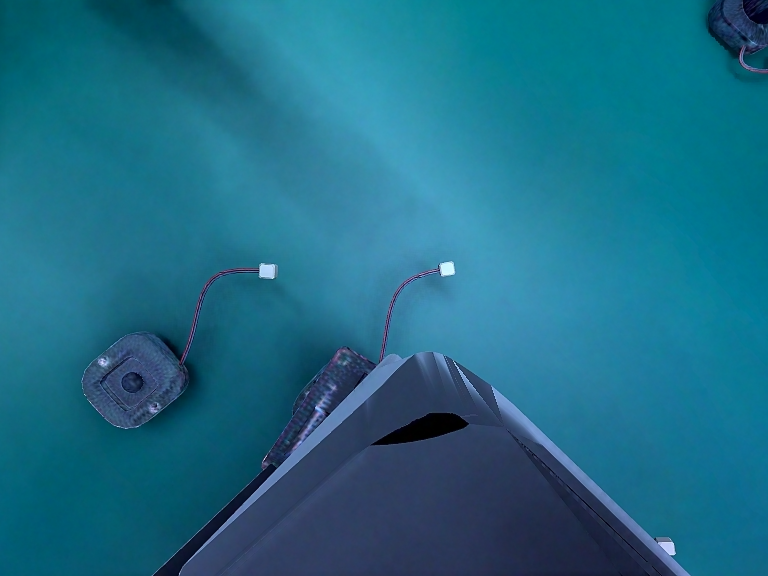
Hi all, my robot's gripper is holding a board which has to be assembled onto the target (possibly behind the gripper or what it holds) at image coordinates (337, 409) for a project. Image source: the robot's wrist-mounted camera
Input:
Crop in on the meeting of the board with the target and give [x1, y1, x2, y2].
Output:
[210, 246, 540, 576]
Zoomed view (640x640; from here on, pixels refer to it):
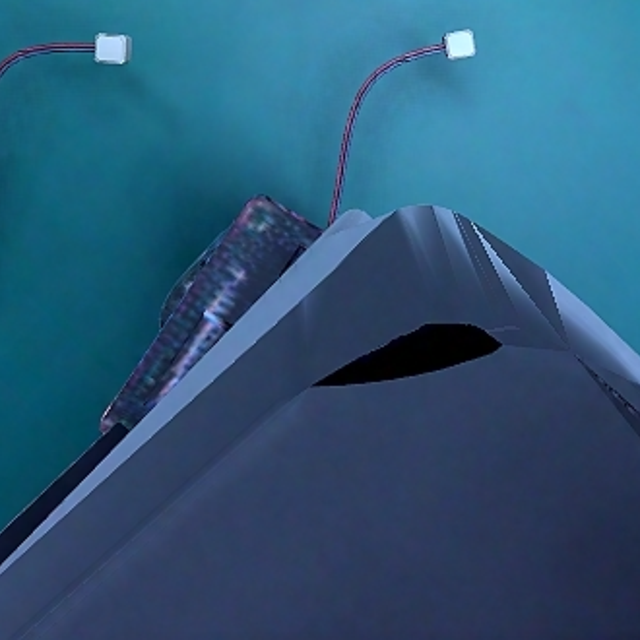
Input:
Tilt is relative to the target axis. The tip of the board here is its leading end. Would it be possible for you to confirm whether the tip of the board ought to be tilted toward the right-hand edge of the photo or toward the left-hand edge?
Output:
It ought to be tilted toward the left-hand edge.
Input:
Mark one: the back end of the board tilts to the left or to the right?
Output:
left
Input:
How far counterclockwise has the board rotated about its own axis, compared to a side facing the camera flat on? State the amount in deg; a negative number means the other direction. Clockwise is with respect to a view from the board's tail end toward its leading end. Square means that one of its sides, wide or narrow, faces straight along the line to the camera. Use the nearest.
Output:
-29.8
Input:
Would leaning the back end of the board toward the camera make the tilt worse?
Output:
No
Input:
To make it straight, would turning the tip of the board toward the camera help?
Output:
No
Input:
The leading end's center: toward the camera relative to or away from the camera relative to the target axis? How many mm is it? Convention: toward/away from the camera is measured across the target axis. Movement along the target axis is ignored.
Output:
toward, 0.6 mm
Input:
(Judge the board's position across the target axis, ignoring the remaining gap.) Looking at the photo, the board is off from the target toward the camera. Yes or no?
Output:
Yes
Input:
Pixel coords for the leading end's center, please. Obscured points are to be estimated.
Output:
(303, 382)
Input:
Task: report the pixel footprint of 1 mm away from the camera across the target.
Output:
6.1
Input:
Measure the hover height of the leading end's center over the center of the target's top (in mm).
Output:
27.2 mm
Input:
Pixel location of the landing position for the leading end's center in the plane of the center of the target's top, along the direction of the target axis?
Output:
(297, 312)
